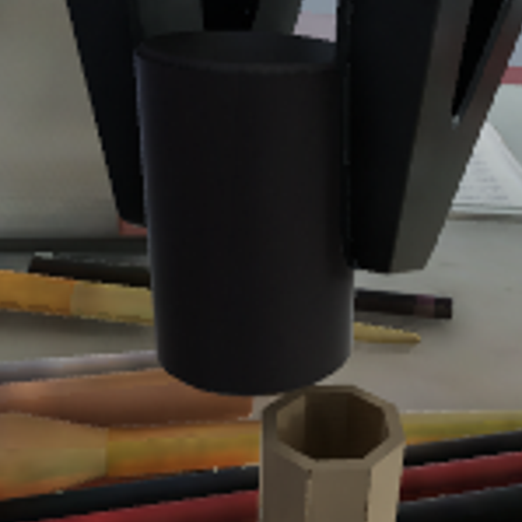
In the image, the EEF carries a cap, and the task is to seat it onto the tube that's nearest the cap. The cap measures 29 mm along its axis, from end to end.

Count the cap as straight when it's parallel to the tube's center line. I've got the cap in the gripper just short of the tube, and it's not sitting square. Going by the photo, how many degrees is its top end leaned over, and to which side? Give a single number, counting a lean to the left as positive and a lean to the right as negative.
2°
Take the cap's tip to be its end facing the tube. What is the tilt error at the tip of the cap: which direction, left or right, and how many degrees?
Right, 2°
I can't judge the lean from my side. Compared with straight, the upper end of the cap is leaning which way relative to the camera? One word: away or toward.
away
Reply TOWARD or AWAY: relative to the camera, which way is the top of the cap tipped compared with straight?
AWAY
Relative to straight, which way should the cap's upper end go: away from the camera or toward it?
Its upper end should go toward the camera.
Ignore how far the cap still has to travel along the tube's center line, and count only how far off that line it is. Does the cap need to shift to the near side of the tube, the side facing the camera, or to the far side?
near
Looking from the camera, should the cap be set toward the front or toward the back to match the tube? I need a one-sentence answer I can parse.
It should be set toward the front.
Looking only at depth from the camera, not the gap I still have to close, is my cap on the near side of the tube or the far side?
It's on the far side.
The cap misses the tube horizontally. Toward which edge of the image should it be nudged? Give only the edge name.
right
